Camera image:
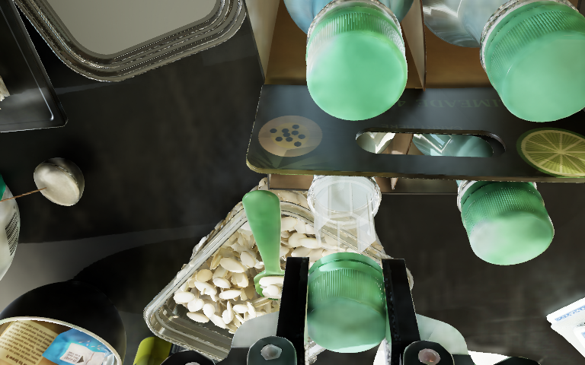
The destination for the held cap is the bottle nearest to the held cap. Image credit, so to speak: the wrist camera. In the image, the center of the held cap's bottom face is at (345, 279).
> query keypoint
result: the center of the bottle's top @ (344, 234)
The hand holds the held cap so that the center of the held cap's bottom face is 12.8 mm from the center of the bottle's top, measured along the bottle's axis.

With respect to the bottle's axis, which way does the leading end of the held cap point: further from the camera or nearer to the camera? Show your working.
If it were straight, the held cap would be seen about 52° from end-on
It's seen about 47° from end-on
Its rear end leans 52 - 47 = 5° nearer to the camera, so its leading end points further from the camera
Answer: further

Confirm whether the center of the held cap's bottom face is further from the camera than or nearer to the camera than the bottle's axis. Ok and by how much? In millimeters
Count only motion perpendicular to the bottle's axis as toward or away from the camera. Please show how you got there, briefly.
Leading end at (345, 279), bottle at (344, 234)
Gap along the axis ≈ 12.8 mm
Pushed straight on, it lands at (344, 249)
Its miss has a component of 14.4 px further from the camera
Scale that way ≈ 2.02 px/mm
Offset = 14.4 / 2.02 = 7.1 mm
Answer: further, 7.1 mm
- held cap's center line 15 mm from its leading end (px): (346, 317)
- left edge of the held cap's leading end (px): (306, 279)
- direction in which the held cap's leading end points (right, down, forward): [0.07, -0.59, 0.81]
